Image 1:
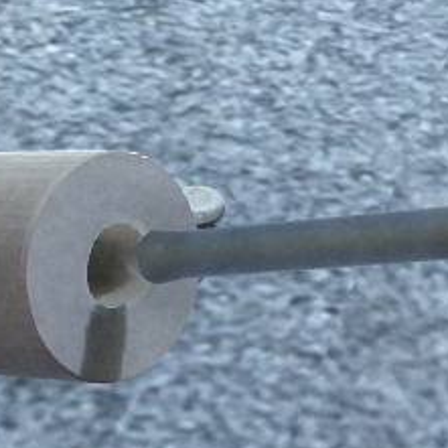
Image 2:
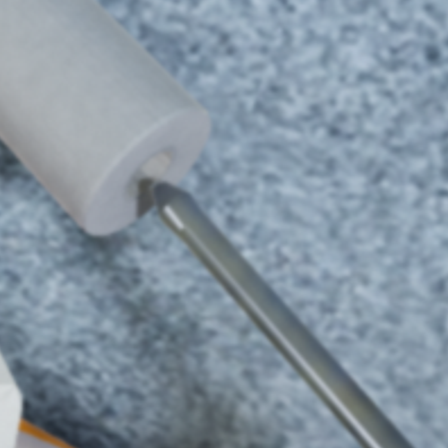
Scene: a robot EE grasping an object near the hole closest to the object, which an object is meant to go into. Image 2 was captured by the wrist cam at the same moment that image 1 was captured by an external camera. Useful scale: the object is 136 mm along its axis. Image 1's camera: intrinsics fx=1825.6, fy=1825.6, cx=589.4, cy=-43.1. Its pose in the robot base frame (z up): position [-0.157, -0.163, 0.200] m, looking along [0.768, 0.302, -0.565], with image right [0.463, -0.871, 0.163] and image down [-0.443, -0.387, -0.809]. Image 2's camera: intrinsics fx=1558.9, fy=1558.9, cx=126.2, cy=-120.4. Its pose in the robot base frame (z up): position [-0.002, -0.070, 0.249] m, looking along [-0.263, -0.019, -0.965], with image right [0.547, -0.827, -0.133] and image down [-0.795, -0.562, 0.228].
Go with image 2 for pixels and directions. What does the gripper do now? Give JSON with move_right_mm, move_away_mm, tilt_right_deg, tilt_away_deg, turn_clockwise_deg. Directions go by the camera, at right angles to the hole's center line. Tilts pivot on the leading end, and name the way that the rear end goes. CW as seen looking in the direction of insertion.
{"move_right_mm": 0.3, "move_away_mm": 0.6, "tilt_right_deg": 1, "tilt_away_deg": 5, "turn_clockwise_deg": 0}
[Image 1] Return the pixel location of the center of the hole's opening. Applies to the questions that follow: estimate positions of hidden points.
[117, 265]
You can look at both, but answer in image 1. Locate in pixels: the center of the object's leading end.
[132, 259]
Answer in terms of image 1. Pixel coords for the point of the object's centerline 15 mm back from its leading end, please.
[265, 245]
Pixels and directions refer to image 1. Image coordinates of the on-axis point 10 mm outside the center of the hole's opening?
[206, 268]
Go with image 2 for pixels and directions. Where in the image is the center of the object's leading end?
[158, 188]
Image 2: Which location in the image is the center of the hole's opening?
[149, 174]
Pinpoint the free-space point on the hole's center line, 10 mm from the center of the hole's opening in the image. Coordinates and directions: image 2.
[210, 238]
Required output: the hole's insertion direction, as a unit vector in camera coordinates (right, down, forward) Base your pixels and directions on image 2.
[-0.65, -0.60, 0.47]
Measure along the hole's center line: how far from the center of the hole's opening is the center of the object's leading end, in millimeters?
2.1 mm
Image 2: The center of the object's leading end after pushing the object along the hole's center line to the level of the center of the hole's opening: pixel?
[146, 174]
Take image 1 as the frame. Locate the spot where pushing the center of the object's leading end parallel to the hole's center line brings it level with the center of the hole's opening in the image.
[114, 258]
